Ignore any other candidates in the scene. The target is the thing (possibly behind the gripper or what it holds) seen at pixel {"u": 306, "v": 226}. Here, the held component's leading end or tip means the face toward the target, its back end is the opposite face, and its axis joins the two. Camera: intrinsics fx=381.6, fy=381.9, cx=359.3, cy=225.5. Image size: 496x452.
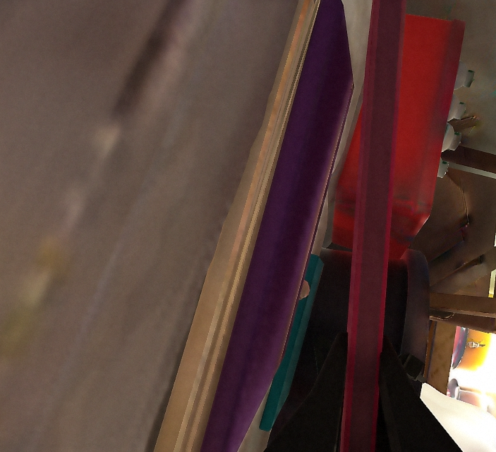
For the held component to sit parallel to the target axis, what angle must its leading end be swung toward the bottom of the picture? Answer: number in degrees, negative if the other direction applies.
-10
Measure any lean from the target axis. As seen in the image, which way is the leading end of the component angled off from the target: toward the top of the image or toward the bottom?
bottom
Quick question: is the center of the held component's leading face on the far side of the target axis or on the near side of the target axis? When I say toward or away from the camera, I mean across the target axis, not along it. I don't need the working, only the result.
near side
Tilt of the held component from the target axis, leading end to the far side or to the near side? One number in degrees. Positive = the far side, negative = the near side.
-1
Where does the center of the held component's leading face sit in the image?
x=354, y=238
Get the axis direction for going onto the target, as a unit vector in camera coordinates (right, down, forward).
[-0.97, -0.25, -0.01]
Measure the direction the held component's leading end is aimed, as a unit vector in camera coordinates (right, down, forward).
[-1.00, -0.07, -0.02]
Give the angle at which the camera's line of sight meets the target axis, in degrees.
83
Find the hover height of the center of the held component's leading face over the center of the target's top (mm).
28.1
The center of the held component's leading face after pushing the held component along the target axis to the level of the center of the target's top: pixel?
x=299, y=224
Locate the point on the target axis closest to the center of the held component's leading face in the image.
x=354, y=238
